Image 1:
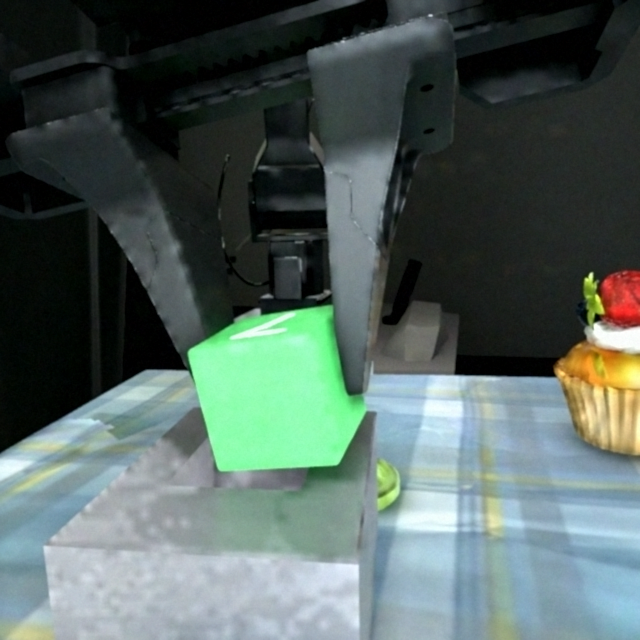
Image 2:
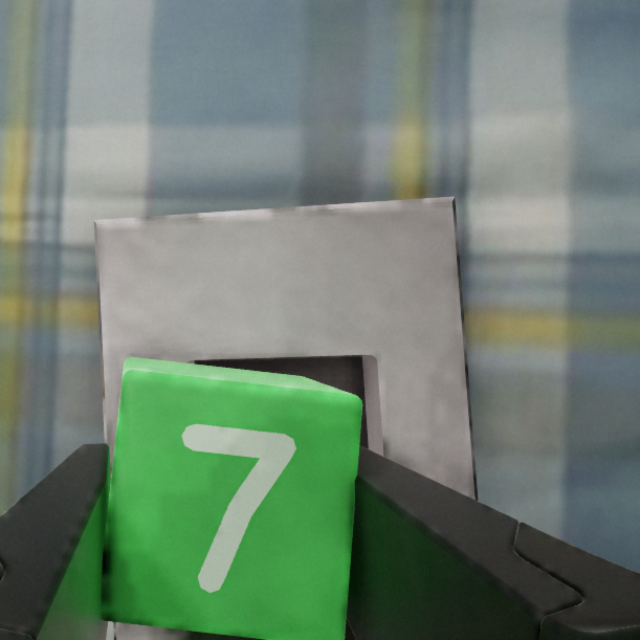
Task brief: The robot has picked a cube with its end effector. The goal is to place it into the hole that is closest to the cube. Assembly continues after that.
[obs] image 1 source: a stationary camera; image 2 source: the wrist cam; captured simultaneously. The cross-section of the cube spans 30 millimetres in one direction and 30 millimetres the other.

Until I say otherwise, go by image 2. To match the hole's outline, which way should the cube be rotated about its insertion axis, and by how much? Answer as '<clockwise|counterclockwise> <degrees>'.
counterclockwise 9.1
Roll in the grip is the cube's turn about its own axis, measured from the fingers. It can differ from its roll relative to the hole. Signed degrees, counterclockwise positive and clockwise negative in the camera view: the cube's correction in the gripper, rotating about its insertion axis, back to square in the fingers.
7.9°
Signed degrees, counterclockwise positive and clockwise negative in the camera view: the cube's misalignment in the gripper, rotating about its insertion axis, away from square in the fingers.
-7.9°
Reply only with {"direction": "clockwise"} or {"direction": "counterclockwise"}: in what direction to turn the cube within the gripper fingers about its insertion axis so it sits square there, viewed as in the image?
{"direction": "counterclockwise"}
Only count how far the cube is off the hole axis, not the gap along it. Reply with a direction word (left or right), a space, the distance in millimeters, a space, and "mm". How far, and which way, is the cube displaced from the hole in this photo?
left 12.6 mm
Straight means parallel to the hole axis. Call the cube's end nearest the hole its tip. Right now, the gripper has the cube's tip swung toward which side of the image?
Left
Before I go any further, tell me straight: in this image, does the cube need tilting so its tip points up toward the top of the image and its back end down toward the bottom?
Yes
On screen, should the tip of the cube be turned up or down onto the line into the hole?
up
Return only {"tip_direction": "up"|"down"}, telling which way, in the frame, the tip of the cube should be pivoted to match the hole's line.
{"tip_direction": "up"}
